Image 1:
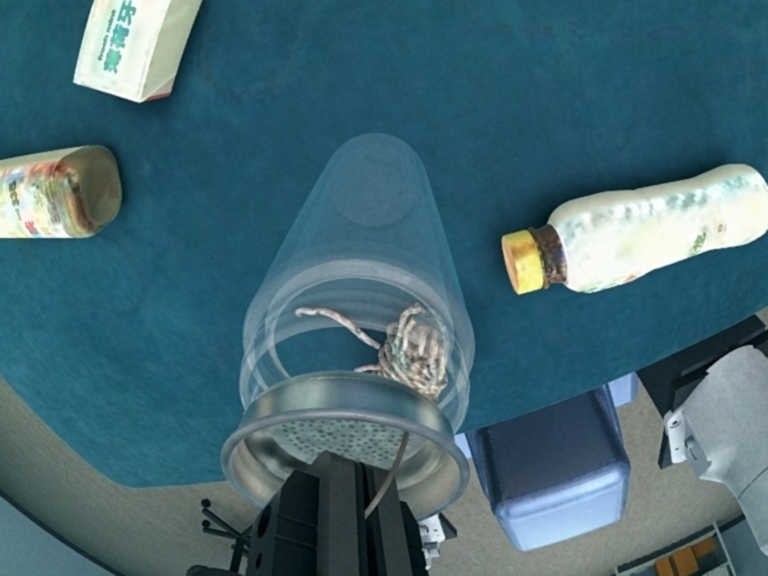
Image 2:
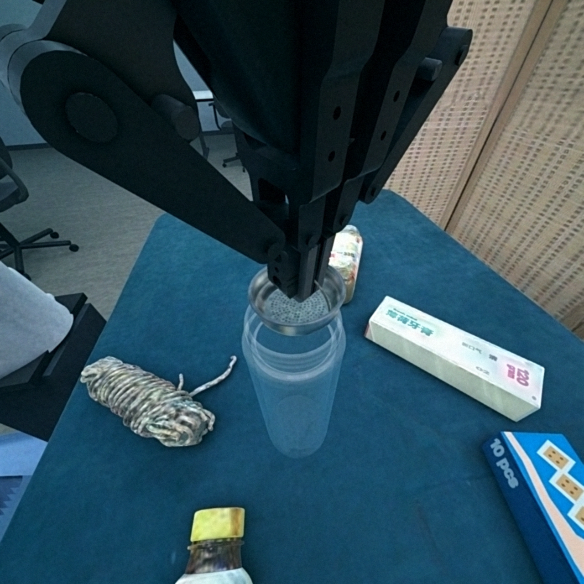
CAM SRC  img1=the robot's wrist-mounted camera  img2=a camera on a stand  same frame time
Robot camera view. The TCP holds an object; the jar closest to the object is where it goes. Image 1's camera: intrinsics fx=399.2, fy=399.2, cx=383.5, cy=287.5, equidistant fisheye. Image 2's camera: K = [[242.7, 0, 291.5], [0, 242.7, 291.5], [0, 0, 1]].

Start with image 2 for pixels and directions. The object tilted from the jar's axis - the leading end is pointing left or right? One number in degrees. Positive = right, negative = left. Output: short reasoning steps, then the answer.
Leading end at (297, 305)
10 mm back along its center line: (296, 293)
If it were straight, that would be at (297, 293)
The difference has a component of 0.7 px left
At about 1.84 px/mm, that's 0.7 / 1.84 = 0.4 mm
Its tail end leans asin(0.4 / 10) = 2° that way, so its leading end points right
Answer: 2
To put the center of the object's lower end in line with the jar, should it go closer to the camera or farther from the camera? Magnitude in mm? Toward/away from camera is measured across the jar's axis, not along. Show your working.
Image 2: leading end at (297, 305), jar at (292, 314)
Image 1: leading end at (347, 430), jar at (351, 412)
Let g be the gap along the axis, d the offset away from image 2's camera, and s the offset to the right in image 2
s ≈ 3.0 mm
In image 2 it looks 5.0 mm out along the axis: 0.65 g + 0.76 d - 0.01 s = 5.0
In image 1 it looks -0.7 mm across the axis (right is positive): -0.93 d - 0.36 s = -0.7
Solving: g = 8.2 mm, d = -0.4 mm
Answer: Farther, 0.4 mm
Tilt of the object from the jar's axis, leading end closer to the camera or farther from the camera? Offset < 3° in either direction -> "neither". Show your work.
If it were straight, the object would be seen about 43° from end-on
It's seen about 42° from end-on
Its tail end leans 43 - 42 = 1° closer to the camera, so its leading end points farther from the camera
Answer: neither
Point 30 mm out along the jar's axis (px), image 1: (342, 521)
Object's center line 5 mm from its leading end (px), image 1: (346, 448)
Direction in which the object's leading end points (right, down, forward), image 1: [-0.01, -0.56, 0.83]
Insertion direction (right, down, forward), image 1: [0.01, -0.53, 0.85]
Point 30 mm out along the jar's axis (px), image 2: (291, 276)
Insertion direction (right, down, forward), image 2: [0.03, 0.72, 0.69]
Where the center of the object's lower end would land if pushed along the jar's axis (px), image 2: (297, 315)
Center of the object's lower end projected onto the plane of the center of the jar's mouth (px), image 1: (349, 404)
